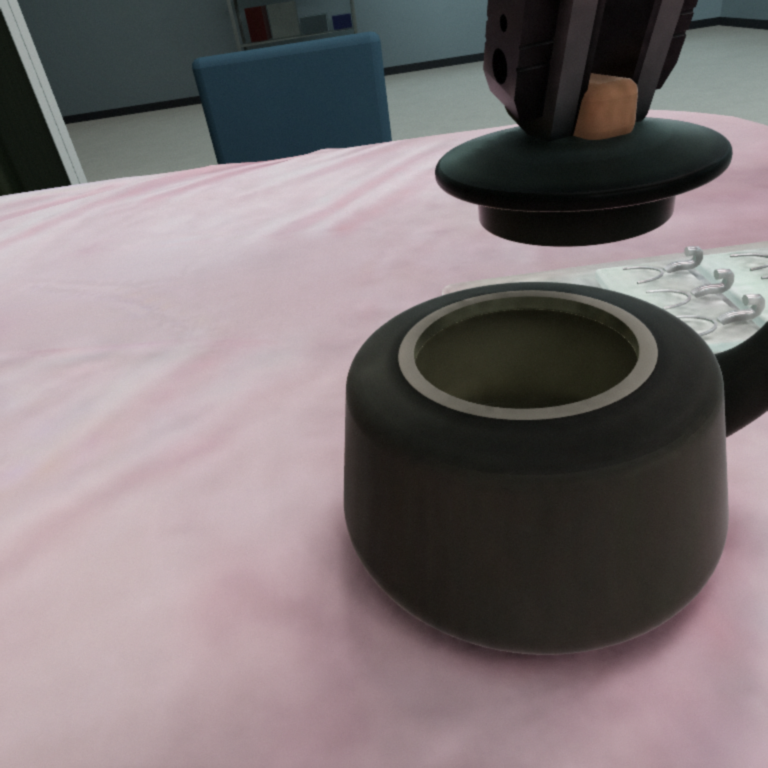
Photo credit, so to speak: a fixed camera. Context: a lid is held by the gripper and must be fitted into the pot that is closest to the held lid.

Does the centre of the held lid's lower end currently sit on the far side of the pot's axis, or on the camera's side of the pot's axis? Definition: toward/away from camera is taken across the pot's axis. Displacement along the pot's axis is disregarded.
Far side
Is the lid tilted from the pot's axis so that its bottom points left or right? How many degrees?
0°
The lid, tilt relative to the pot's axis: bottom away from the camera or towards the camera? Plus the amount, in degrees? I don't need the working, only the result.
Away, 1°
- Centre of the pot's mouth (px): [522, 344]
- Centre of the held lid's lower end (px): [572, 211]
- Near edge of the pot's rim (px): [516, 408]
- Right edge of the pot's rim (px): [639, 344]
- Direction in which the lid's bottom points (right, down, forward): [0.13, 0.82, 0.55]
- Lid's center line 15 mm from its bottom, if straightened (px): [574, 141]
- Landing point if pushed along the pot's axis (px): [568, 311]
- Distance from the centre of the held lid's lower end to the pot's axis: 19.3 mm
